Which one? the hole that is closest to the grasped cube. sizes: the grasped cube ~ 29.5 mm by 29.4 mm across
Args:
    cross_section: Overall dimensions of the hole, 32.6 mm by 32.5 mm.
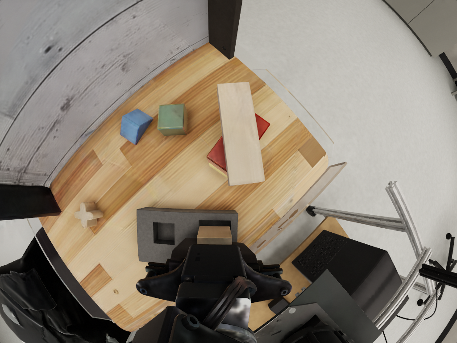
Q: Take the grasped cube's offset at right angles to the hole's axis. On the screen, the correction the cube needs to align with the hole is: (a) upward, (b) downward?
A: (a) upward

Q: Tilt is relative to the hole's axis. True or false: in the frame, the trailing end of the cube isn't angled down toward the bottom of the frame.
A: False

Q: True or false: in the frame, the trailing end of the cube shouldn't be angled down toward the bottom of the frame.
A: True
